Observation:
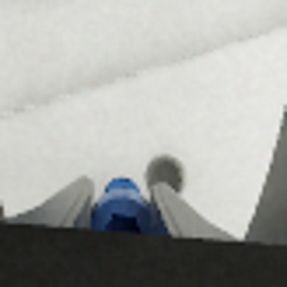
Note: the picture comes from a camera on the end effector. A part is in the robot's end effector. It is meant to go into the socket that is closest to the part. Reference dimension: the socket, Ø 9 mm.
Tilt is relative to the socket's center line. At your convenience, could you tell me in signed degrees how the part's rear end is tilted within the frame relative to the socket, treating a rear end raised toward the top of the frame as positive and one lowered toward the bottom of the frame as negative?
-12°

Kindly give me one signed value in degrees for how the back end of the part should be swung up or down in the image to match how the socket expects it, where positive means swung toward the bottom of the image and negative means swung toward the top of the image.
-12°

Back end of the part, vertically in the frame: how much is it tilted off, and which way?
12°, down

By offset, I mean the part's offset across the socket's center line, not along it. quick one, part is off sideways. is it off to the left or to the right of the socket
to the left

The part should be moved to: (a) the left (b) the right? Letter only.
b

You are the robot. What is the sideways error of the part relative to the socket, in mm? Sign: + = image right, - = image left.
-9.6 mm

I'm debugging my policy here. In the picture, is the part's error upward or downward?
Downward
